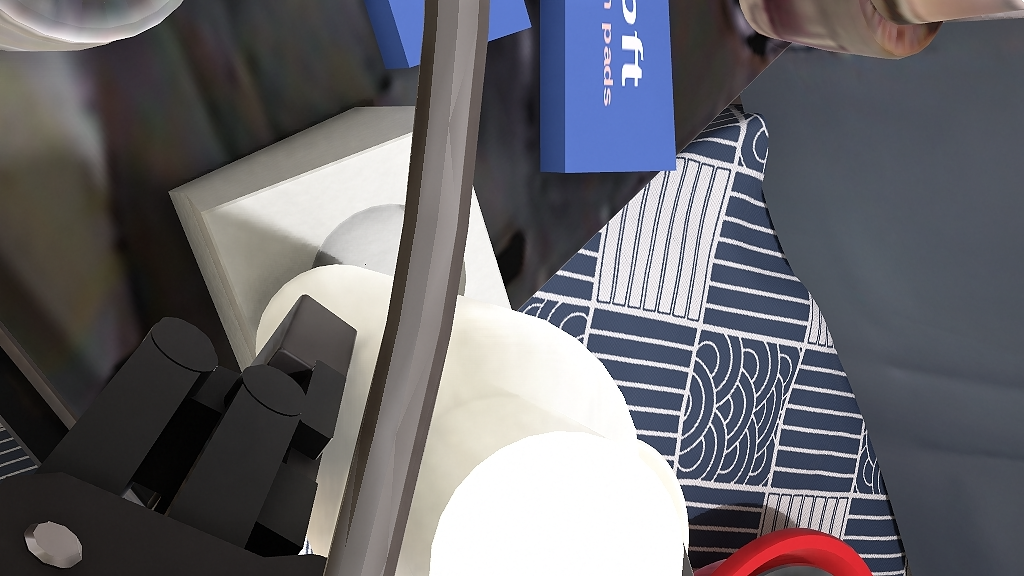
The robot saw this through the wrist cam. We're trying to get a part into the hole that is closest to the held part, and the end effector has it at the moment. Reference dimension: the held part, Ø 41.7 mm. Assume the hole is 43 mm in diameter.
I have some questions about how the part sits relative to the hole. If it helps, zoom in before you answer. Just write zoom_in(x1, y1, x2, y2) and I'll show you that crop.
zoom_in(40, 76, 540, 576)
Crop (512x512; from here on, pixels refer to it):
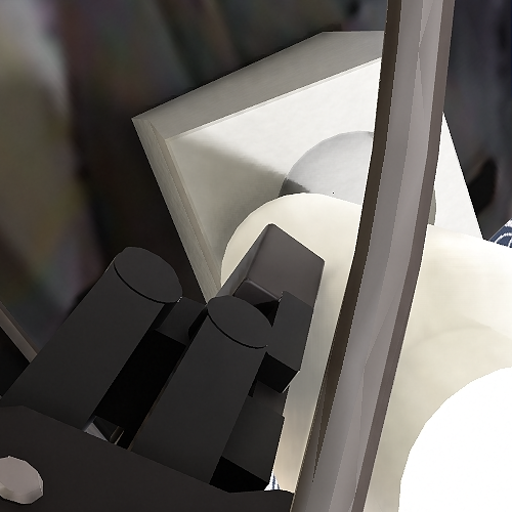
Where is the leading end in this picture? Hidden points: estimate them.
[306, 276]
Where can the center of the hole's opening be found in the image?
[357, 213]
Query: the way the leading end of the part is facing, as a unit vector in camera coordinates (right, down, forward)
[-0.24, -0.05, 0.97]
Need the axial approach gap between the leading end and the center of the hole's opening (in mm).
8.1 mm
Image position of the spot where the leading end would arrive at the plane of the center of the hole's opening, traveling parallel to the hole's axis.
[298, 267]
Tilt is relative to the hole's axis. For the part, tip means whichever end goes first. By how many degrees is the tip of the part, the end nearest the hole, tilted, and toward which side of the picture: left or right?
8° to the right
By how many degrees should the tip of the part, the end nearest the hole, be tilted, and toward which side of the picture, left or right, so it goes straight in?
8° to the left
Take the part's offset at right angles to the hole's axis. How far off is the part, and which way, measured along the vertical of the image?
12.9 mm toward the bottom
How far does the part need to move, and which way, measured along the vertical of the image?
12.9 mm toward the top
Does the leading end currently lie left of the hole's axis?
Yes
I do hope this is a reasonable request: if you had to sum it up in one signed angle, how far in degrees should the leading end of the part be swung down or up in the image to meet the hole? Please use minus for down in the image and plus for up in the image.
+12°
